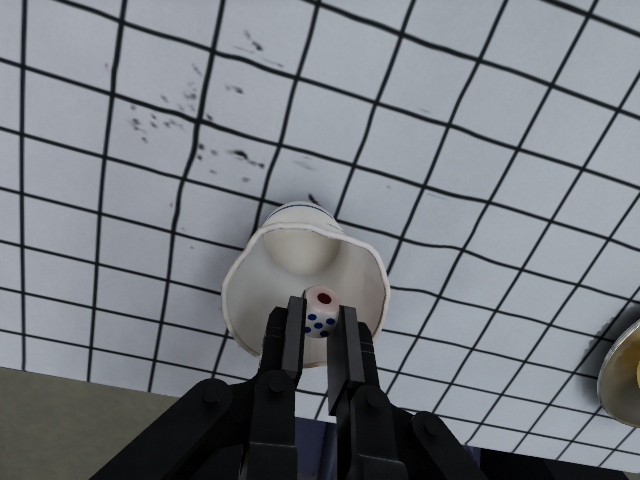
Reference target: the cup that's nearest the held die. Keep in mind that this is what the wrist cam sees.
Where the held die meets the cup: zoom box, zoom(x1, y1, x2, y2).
zoom(150, 120, 510, 480)
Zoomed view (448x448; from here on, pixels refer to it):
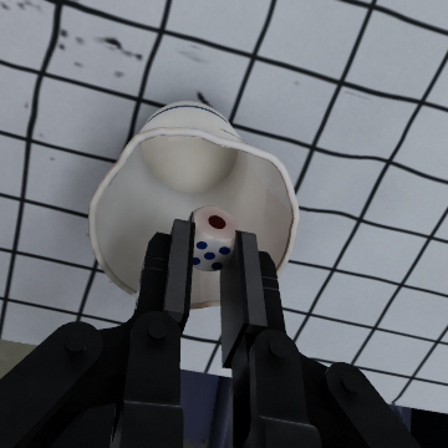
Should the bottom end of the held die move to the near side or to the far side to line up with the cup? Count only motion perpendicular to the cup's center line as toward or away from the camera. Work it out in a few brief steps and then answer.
Leading end at (210, 222), cup at (198, 227)
Gap along the axis ≈ 2.5 mm
Pushed straight in, it lands at (209, 218)
Its miss has a component of 8.4 px to the near side
Scale that way ≈ 2.33 px/mm
Offset = 8.4 / 2.33 = 3.6 mm
So: far side
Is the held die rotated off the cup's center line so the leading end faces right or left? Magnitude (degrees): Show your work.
Leading end at (210, 222)
10 mm back along its center line: (209, 242)
If it were straight, that would be at (211, 238)
The difference has a component of 1.7 px left
At about 2.97 px/mm, that's 1.7 / 2.97 = 0.6 mm
Its rear end leans asin(0.6 / 10) = 3° that way, so its leading end points right
So: right, 3°
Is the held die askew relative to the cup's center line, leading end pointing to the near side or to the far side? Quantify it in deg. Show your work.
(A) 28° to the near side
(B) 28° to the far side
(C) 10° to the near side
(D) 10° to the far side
If it were straight, the held die would be seen about 33° from end-on
It's seen about 43° from end-on
Its rear end leans 43 - 33 = 10° to the far side, so its leading end points to the near side
So: C
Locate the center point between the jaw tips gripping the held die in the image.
(208, 260)
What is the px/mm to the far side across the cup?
2.3
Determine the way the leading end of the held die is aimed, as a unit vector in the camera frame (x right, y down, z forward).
[0.01, -0.56, 0.83]
